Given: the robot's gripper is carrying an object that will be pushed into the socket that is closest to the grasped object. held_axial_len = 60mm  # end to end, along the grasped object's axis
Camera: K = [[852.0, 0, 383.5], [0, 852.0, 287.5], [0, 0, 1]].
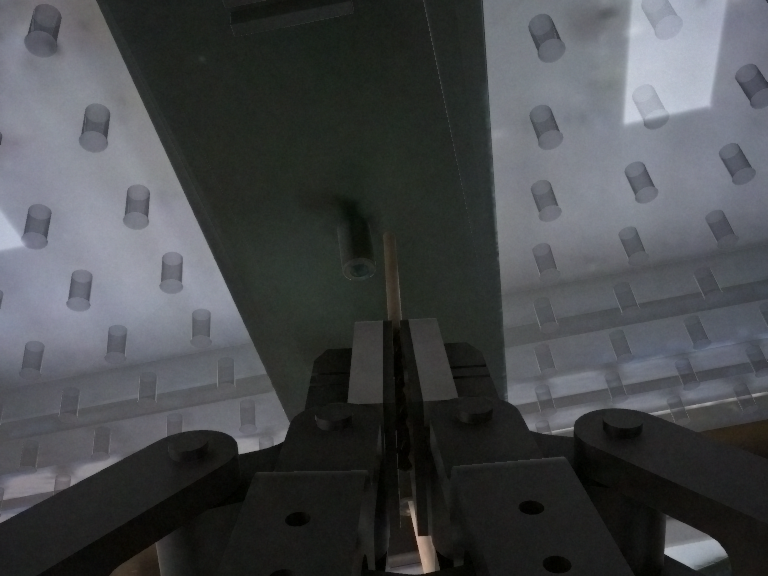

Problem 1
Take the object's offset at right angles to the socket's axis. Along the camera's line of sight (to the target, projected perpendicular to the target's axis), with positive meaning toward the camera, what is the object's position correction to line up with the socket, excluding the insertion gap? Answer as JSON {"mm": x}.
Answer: {"mm": -20.8}
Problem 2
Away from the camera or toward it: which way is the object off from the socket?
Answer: toward
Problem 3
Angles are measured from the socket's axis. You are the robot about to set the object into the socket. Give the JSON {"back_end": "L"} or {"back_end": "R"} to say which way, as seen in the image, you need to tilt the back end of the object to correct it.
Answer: {"back_end": "R"}
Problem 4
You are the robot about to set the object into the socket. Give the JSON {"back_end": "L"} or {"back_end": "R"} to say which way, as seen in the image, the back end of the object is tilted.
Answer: {"back_end": "L"}
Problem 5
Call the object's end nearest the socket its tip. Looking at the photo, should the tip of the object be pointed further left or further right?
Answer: It should be pointed further left.
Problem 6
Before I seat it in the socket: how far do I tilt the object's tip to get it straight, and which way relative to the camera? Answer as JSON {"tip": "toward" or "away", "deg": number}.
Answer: {"tip": "toward", "deg": 10}
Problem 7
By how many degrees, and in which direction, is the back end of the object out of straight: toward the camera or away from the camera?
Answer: 10°, toward the camera
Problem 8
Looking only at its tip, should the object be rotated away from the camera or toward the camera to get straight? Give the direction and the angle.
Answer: Toward the camera, 10°
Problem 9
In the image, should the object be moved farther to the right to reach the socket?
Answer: No
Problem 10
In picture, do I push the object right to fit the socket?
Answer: No
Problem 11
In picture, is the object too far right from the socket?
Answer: Yes
